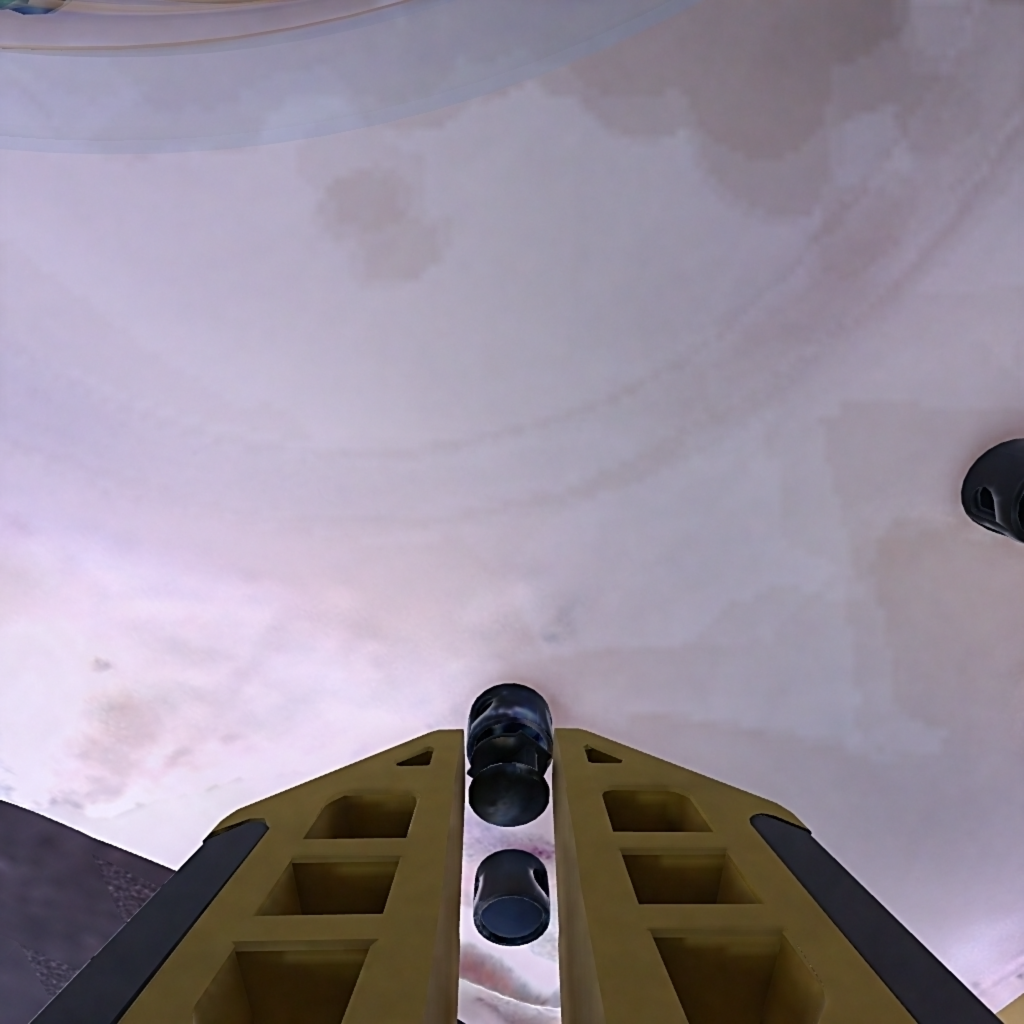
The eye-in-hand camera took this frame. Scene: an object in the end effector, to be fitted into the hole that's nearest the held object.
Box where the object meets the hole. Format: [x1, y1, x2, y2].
[410, 660, 570, 820]
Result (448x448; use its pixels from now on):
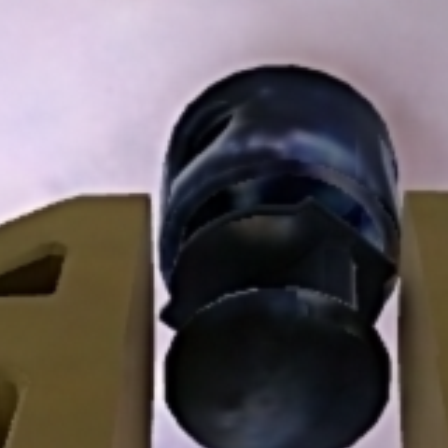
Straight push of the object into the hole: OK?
Not yet. Swing the object's tail end 5° to the near side, pivoting on its leading end. Move the object 3 mm to the far side. Then slide it straight in.
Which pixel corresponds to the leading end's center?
[276, 282]
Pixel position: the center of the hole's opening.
[280, 261]
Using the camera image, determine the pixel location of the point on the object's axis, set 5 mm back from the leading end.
[277, 352]
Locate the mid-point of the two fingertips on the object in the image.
[276, 246]
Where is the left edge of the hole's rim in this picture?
[178, 262]
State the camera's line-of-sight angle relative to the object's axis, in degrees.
48°
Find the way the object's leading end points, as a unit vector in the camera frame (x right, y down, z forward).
[-0.01, -0.39, 0.92]
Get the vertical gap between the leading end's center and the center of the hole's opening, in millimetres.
5 mm
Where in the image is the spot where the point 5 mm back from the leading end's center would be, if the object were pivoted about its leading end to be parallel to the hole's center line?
[277, 347]
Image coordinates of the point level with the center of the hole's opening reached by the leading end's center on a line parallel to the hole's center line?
[276, 223]
